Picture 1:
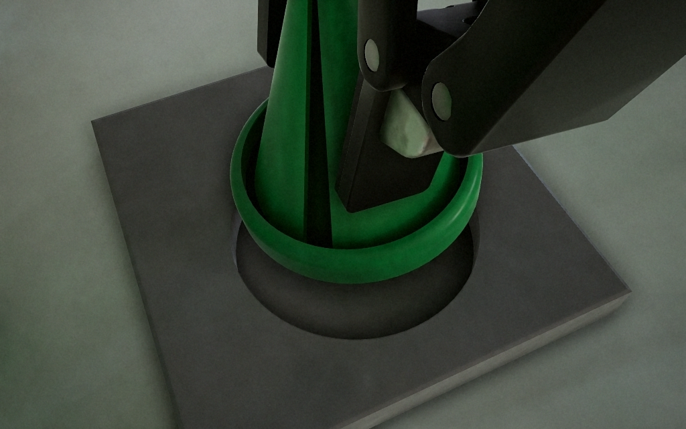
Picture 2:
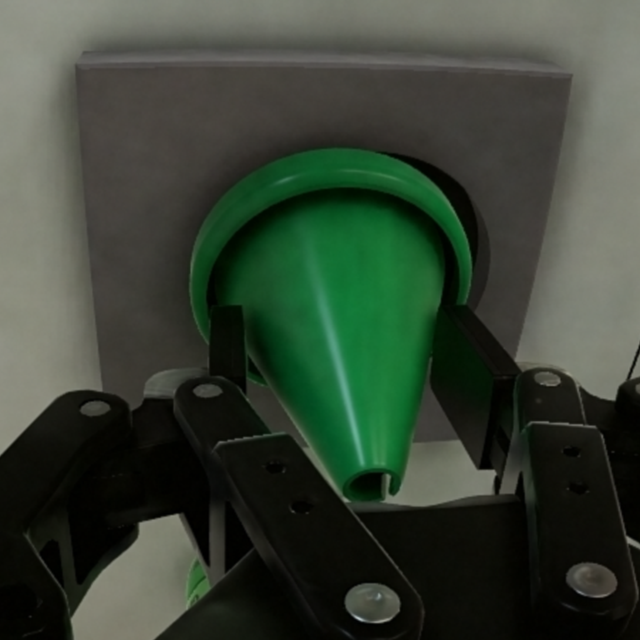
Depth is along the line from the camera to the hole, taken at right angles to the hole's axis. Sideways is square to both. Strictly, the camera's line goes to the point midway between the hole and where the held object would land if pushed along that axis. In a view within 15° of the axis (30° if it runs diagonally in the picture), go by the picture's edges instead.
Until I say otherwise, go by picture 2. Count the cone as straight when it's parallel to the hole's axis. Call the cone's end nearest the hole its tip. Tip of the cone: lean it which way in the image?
Left

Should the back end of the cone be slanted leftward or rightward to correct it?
It should be slanted rightward.

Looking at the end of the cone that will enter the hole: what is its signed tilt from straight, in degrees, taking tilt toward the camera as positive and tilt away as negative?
5°

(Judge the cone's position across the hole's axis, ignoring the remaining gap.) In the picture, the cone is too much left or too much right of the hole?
Too much left

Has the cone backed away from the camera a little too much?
No

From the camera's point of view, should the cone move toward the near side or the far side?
Toward the far side.
